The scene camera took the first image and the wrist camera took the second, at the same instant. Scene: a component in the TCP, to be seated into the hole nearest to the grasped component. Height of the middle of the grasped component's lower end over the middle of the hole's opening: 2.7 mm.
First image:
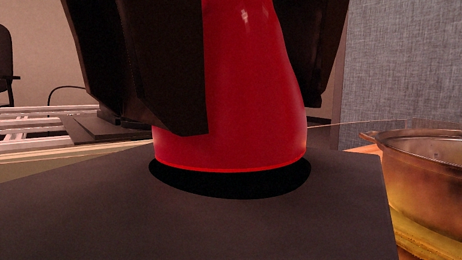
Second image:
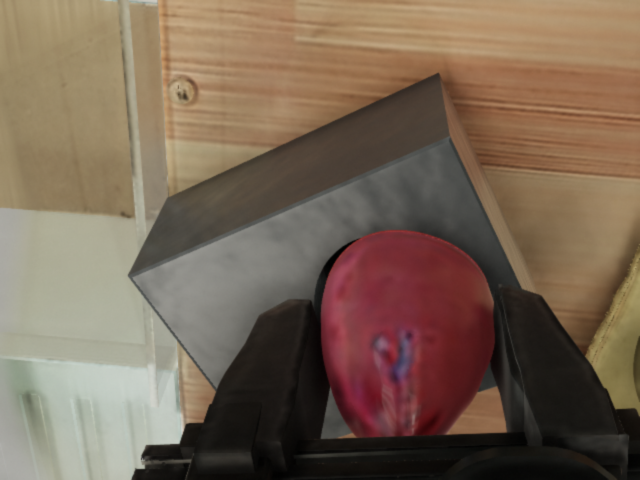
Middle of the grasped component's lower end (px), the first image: (232, 151)
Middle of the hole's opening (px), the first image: (232, 164)
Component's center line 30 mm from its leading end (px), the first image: (227, 35)
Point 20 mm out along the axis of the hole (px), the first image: (233, 86)
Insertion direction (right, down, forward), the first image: [-0.01, 0.99, 0.16]
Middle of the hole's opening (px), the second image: (393, 308)
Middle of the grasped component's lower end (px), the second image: (401, 307)
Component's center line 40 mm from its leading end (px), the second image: (403, 414)
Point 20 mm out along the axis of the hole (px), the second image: (394, 361)
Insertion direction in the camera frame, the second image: [0.07, -0.52, 0.85]
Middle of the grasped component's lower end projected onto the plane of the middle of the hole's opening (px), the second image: (401, 301)
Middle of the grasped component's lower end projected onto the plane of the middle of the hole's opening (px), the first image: (232, 161)
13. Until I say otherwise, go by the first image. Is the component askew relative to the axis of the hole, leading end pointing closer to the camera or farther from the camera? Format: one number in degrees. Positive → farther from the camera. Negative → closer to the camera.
-3
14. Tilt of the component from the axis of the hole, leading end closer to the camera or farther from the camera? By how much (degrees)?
Closer, 3 degrees
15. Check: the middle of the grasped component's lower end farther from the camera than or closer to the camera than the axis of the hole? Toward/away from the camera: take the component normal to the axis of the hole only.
Farther
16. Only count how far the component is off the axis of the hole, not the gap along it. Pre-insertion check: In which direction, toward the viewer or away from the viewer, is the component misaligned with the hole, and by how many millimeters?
Away from the viewer, 3 mm
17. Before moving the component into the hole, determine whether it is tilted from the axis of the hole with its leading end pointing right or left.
Right
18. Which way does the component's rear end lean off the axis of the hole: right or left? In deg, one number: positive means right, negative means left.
-3
